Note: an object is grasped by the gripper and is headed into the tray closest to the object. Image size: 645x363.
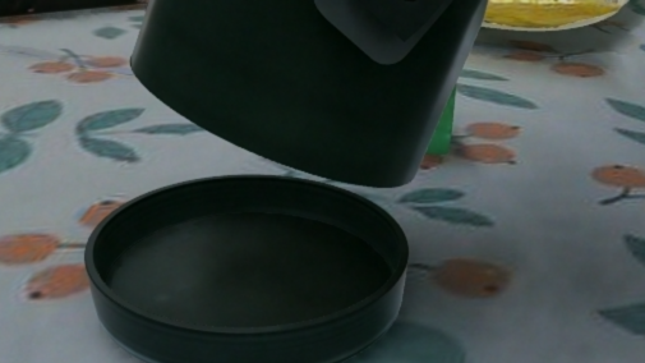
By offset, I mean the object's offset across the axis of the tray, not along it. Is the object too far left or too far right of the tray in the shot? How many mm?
Right, 8.0 mm
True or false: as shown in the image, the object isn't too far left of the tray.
True
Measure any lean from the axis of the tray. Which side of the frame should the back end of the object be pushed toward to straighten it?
Left
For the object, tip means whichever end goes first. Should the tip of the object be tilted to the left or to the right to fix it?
The tip should be tilted to the right.
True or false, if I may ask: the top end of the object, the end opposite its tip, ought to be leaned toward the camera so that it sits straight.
True
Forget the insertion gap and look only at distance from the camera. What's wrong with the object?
Too far from the camera.
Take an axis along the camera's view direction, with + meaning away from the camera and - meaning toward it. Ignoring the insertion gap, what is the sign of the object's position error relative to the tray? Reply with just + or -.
+
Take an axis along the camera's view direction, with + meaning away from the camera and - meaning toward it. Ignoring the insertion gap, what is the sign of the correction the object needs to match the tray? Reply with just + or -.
-
